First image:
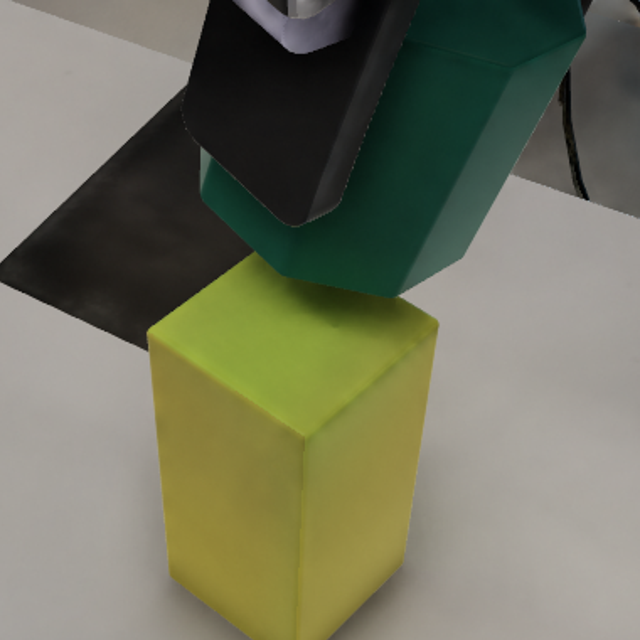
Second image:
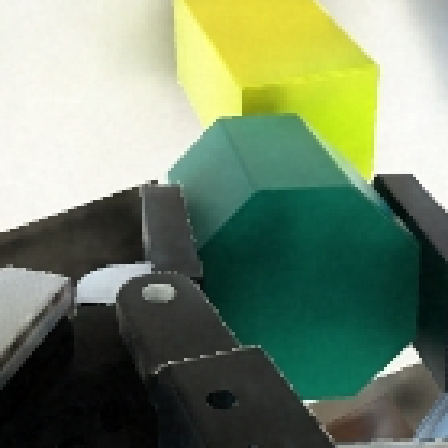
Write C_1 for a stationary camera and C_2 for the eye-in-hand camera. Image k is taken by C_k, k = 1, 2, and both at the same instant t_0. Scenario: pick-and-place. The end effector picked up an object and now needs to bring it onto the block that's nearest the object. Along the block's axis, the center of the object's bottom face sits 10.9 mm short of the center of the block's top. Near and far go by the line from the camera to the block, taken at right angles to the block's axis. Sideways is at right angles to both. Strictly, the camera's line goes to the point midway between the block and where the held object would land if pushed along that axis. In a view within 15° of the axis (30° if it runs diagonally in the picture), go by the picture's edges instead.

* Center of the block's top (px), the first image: [295, 323]
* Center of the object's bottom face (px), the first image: [332, 191]
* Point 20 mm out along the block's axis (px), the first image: [298, 210]
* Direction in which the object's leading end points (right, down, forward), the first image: [-0.32, 0.54, 0.78]
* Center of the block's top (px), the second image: [310, 137]
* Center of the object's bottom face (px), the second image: [259, 203]
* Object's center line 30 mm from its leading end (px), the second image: [293, 271]
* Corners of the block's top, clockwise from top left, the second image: [240, 87], [382, 64], [373, 182], [242, 205]
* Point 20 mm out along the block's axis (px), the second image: [348, 191]
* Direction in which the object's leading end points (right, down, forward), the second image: [-0.01, -0.27, 0.96]
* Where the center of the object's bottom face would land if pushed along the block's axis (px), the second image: [242, 173]
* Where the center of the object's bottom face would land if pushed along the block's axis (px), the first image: [328, 250]
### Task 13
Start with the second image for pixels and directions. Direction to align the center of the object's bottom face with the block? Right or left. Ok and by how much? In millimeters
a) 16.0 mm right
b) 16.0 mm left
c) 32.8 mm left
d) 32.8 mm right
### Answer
a
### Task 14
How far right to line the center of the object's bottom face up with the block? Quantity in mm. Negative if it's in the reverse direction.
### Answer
16.0
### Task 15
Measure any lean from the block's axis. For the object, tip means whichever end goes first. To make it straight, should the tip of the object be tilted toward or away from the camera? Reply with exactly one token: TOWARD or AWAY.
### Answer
TOWARD
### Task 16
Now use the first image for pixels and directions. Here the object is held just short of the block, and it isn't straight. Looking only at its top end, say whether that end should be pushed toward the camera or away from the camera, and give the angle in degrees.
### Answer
Away from the camera, 3.4°
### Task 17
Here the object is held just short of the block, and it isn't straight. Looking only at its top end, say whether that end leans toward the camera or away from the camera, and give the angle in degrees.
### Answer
Toward the camera, 3.4°
